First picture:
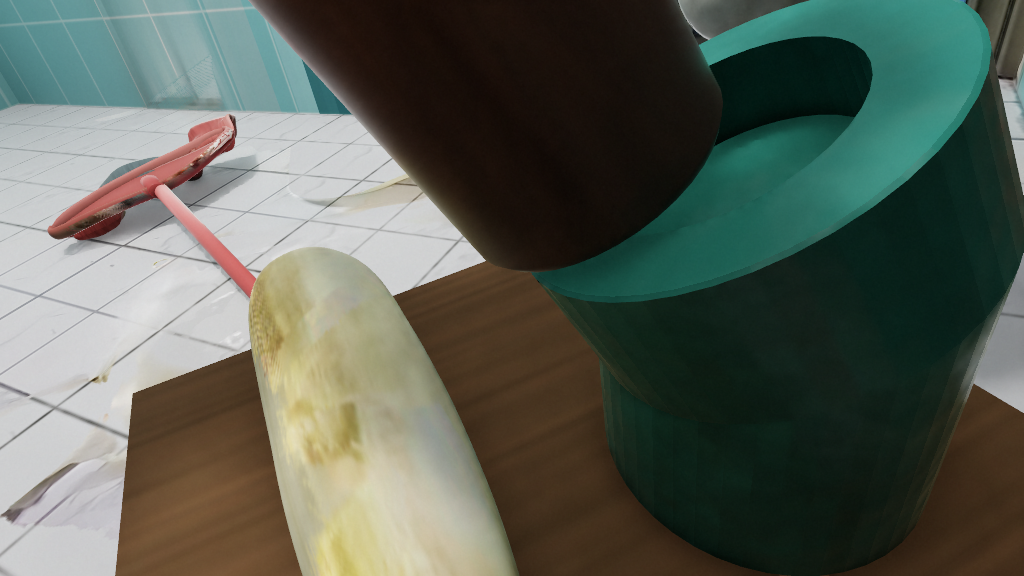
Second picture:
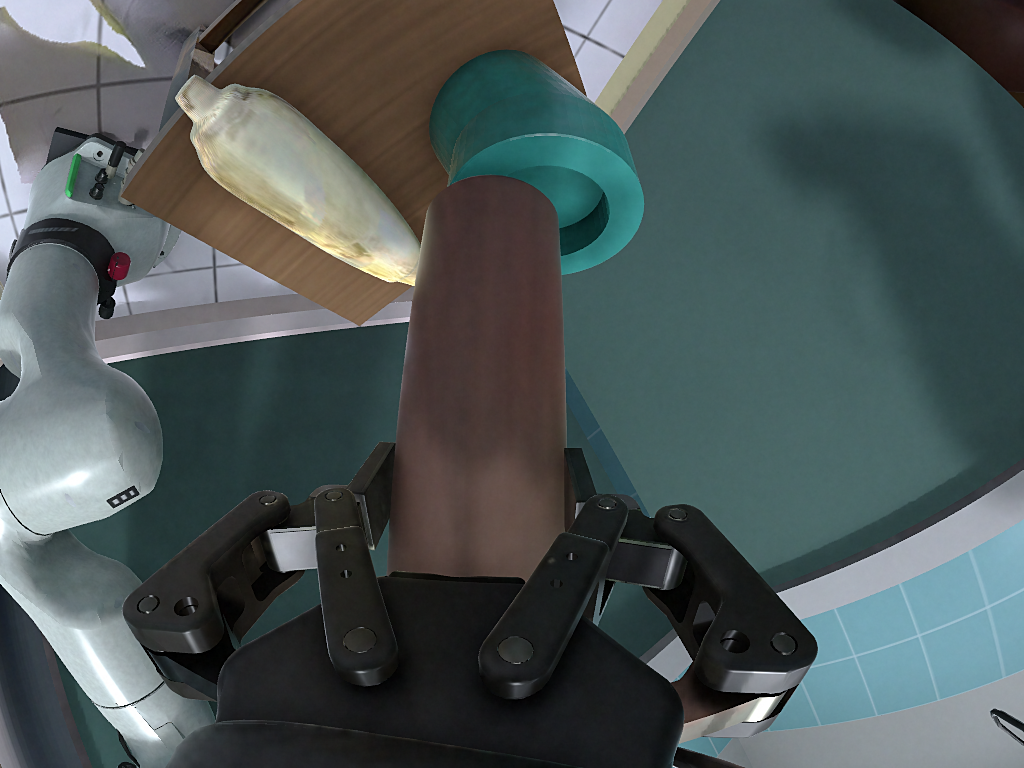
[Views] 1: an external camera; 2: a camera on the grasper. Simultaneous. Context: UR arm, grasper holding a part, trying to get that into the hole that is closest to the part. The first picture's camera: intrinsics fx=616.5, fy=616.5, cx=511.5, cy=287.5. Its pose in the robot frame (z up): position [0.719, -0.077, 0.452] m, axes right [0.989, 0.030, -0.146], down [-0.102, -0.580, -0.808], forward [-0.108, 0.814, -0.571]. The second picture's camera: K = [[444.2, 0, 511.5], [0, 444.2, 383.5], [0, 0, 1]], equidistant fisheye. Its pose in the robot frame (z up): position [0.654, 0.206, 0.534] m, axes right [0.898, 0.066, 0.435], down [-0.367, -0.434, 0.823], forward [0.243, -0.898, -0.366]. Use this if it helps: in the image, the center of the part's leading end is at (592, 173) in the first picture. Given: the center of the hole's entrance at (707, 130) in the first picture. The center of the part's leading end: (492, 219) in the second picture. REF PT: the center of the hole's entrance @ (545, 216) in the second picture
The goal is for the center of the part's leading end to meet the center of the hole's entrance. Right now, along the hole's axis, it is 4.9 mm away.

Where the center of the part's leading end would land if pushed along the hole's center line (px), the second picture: (492, 213)
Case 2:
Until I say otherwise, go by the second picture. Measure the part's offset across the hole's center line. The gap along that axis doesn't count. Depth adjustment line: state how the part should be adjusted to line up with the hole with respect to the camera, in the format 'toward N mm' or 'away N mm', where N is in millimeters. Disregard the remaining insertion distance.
away 2.6 mm
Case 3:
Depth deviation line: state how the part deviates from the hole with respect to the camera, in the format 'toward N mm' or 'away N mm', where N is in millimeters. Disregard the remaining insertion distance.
toward 2.6 mm
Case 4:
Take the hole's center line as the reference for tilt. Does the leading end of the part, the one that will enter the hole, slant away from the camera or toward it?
toward
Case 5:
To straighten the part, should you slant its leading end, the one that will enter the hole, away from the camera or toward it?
away
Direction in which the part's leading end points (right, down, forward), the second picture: [0.02, -0.93, 0.36]
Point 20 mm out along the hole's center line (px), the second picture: (546, 245)
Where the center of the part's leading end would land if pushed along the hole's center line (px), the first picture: (603, 188)
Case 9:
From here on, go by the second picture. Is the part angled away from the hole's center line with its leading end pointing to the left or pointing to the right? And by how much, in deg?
Right, 1°
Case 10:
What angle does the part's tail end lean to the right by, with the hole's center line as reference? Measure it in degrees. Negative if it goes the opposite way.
-1
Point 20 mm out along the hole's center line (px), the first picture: (667, 52)
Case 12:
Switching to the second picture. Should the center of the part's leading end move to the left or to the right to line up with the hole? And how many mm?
Right, 25.8 mm
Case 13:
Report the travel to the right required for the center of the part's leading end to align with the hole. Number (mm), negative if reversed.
25.8
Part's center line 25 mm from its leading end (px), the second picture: (490, 260)
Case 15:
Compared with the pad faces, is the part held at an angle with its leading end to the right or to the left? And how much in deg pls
0°
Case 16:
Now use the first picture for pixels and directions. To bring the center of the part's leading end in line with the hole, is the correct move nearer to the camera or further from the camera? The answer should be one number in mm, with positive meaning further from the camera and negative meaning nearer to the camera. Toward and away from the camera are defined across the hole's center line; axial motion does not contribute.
-2.2
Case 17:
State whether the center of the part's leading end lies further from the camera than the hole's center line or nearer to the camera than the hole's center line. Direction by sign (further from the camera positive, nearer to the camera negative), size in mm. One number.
2.2
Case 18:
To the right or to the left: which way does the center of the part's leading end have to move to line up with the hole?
Right
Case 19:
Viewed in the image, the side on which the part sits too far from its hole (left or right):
Left
